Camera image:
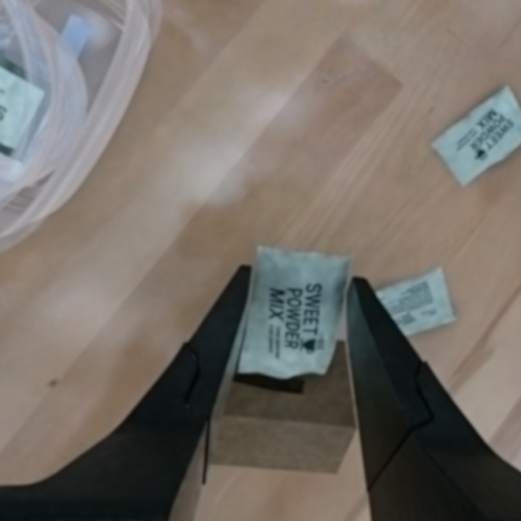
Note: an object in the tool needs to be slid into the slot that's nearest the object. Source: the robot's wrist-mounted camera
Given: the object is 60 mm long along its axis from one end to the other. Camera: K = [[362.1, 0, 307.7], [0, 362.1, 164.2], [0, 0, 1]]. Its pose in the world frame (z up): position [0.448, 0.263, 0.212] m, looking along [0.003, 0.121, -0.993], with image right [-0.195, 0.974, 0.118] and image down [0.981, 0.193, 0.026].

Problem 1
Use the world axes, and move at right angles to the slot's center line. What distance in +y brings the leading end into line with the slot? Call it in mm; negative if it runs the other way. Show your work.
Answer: Move right ≈ -6.2 mm, along [0.05, 0.98, 0.17]
Move away from the camera ≈ 2.0 mm, along [-0.42, 0.17, -0.89]
y: -6.2 × 0.98 + 2.0 × 0.17 = -5.7 mm
Answer: -5.7

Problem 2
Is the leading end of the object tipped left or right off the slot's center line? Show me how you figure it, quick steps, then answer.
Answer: Leading end at (281, 374)
50 mm back along its center line: (303, 274)
If it were straight, that would be at (307, 277)
The difference has a component of 4.4 px left
At about 3.06 px/mm, that's 4.4 / 3.06 = 1.4 mm
Its tail end leans asin(1.4 / 50) = 2° that way, so its leading end points right
Answer: Right

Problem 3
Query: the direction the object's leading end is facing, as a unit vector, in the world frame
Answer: [0.91, 0.06, -0.41]

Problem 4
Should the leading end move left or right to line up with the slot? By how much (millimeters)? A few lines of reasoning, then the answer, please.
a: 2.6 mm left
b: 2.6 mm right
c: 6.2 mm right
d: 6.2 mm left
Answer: Leading end at (281, 374), slot at (263, 381)
Gap along the axis ≈ 10.1 mm
Pushed straight in, it lands at (277, 390)
Its miss has a component of 15.5 px right
Scale that way ≈ 2.5 px/mm
Offset = 15.5 / 2.5 = 6.2 mm
Answer: d

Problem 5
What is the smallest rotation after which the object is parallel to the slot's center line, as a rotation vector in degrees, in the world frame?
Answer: [-1, 1, -1]

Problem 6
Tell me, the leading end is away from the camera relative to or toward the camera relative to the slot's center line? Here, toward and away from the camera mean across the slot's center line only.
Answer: Toward

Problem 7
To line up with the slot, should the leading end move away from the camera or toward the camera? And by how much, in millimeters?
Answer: Away, 2.0 mm

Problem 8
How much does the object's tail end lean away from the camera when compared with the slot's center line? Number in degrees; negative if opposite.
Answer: +1

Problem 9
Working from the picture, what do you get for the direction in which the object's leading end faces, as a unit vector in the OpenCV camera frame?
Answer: [-0.17, 0.89, 0.41]
